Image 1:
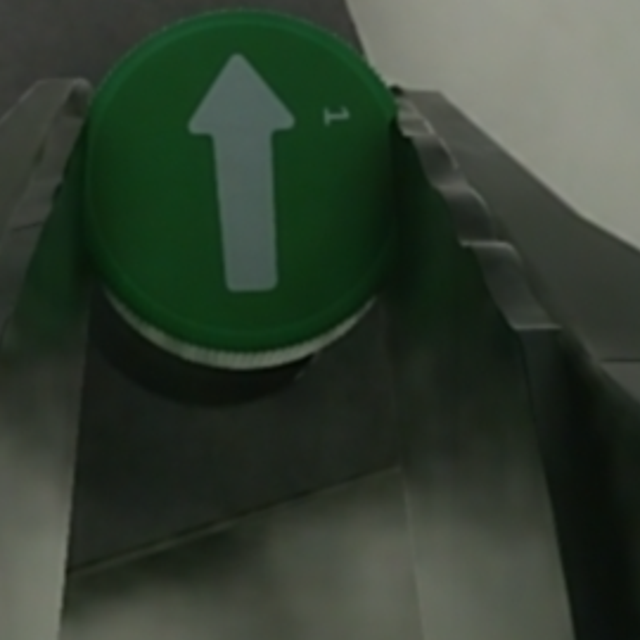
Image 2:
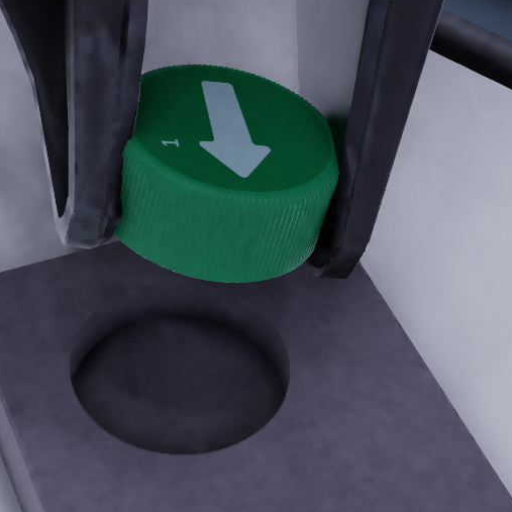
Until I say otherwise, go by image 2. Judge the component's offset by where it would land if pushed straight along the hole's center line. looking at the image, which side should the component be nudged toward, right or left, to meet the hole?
left
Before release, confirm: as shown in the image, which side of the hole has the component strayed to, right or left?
Right
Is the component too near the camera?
No
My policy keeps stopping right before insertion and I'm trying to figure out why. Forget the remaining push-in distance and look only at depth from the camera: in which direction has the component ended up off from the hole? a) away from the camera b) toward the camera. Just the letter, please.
a
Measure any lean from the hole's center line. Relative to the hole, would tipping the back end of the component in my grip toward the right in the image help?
No
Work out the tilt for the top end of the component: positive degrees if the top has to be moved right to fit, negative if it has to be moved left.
-10°
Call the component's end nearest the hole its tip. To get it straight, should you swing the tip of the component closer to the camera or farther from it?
farther
